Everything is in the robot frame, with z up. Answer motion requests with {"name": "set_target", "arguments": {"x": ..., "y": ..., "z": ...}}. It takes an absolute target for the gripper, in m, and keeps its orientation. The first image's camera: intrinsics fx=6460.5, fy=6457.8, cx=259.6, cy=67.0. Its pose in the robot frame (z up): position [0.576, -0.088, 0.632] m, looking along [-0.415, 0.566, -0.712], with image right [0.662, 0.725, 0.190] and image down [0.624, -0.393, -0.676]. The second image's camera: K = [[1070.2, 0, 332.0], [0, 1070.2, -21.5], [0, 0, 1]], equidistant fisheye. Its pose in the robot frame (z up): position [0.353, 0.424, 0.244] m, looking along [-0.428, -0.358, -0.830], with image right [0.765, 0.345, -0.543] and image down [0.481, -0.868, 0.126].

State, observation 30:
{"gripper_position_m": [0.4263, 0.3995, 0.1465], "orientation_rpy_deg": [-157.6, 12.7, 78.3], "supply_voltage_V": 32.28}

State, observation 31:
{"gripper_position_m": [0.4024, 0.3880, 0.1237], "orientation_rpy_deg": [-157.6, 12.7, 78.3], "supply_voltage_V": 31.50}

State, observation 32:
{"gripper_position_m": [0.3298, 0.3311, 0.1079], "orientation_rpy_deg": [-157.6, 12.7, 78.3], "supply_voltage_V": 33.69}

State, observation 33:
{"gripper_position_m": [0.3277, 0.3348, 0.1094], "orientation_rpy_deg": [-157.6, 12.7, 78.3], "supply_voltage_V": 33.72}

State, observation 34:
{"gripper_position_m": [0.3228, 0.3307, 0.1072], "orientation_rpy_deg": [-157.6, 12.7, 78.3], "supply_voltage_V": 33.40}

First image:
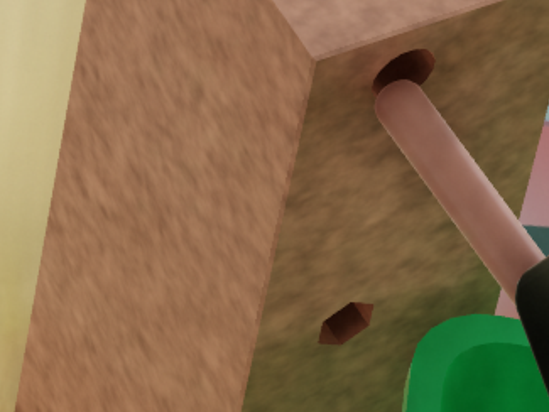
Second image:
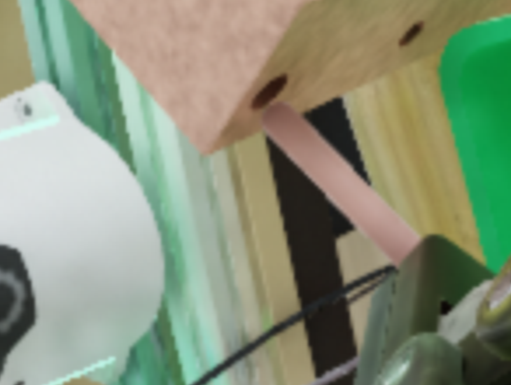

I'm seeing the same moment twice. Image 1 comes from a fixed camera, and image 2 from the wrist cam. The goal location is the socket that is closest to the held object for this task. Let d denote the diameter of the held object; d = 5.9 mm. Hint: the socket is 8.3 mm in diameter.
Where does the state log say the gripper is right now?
[0.3228, 0.3307, 0.1072]

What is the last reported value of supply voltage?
33.40 V
